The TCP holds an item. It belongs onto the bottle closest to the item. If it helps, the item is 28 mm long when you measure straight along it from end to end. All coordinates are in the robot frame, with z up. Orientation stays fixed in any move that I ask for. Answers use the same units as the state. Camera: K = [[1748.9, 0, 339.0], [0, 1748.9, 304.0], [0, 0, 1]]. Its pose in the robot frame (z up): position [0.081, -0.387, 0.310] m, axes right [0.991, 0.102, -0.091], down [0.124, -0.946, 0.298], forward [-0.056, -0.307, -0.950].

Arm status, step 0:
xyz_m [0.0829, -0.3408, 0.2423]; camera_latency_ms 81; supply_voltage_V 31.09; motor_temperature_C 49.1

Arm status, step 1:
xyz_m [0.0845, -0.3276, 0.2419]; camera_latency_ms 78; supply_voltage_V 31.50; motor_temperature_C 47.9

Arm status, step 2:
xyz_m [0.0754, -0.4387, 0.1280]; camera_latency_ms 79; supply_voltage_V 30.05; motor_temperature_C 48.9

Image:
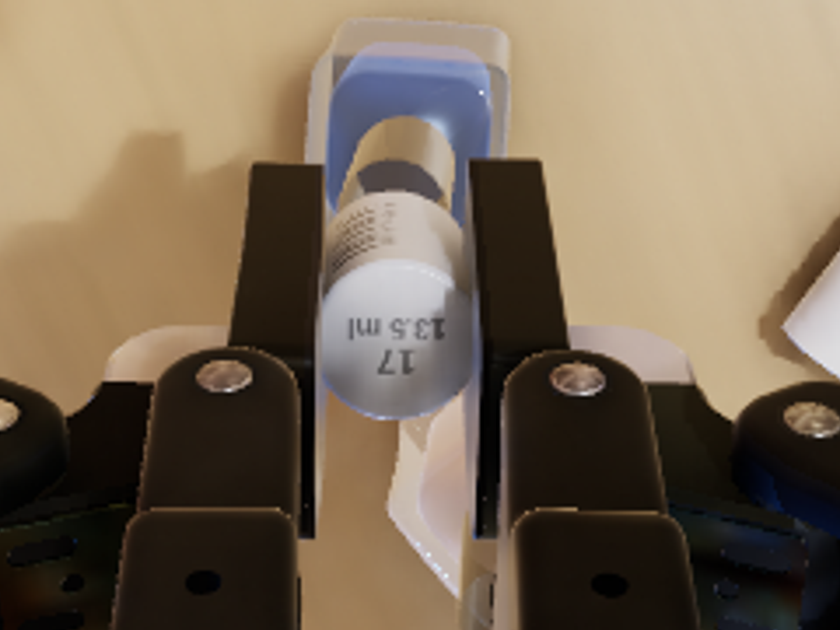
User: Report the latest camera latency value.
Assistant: 79 ms

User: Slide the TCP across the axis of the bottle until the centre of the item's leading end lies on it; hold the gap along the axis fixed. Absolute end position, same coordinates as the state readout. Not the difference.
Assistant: [0.0743, -0.4357, 0.1280]

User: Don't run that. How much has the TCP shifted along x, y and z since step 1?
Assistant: [-0.0091, -0.1111, -0.1139]
